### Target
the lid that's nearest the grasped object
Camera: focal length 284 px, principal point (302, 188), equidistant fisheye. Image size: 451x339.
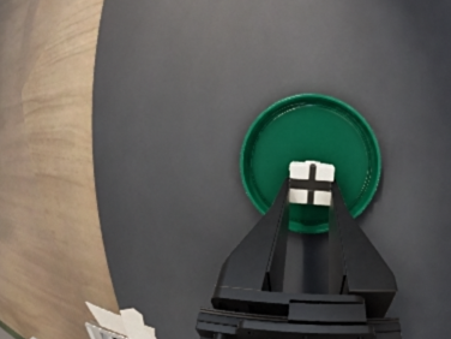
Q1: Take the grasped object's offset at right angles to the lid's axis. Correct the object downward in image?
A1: No
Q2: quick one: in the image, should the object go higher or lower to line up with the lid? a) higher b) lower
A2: a
